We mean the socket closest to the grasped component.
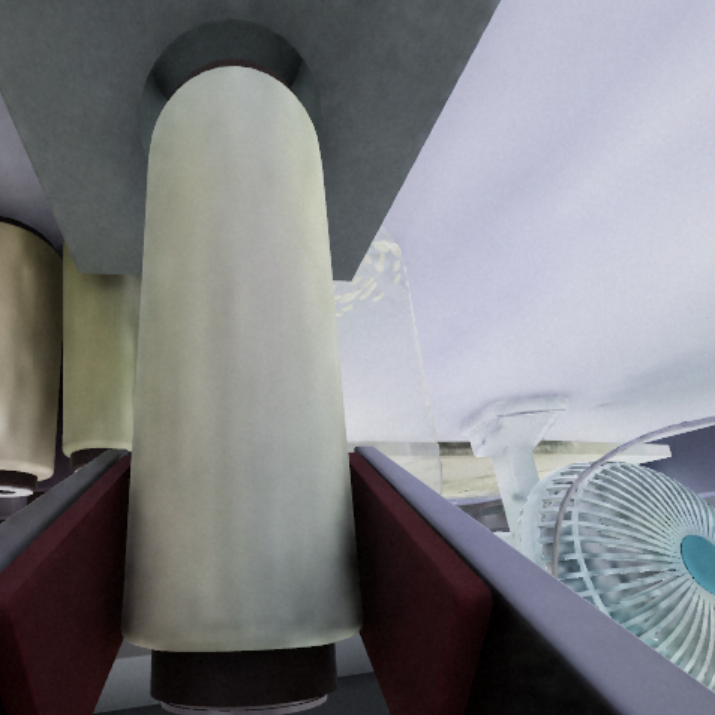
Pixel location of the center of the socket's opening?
(231, 142)

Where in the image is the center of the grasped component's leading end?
(235, 163)

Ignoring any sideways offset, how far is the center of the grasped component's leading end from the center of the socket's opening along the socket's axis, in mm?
10 mm

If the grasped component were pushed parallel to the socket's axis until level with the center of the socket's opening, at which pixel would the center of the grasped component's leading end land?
(233, 134)

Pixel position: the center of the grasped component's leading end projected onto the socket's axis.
(233, 172)

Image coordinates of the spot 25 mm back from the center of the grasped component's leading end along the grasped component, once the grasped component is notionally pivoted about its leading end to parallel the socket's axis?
(241, 247)

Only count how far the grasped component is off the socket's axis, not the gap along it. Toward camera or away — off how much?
2 mm toward the camera.

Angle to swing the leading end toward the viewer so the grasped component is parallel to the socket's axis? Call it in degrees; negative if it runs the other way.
+9

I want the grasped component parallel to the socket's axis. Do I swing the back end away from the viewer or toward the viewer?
Away

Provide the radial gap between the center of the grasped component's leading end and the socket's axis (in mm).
2
